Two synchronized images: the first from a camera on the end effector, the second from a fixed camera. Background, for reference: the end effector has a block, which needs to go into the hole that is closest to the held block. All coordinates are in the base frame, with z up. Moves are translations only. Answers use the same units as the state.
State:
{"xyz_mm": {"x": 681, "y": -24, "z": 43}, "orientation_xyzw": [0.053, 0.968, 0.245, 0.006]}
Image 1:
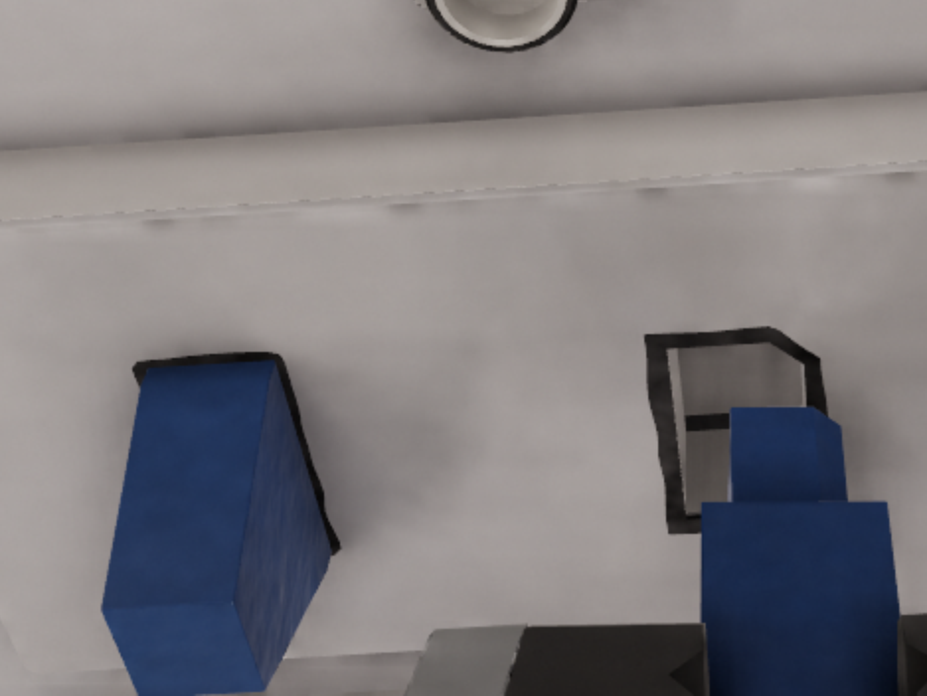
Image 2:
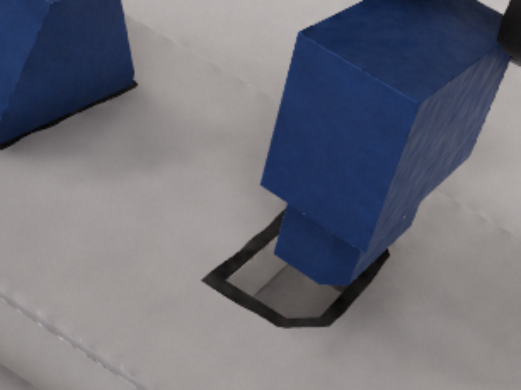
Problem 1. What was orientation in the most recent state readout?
[0.053, 0.968, 0.245, 0.006]
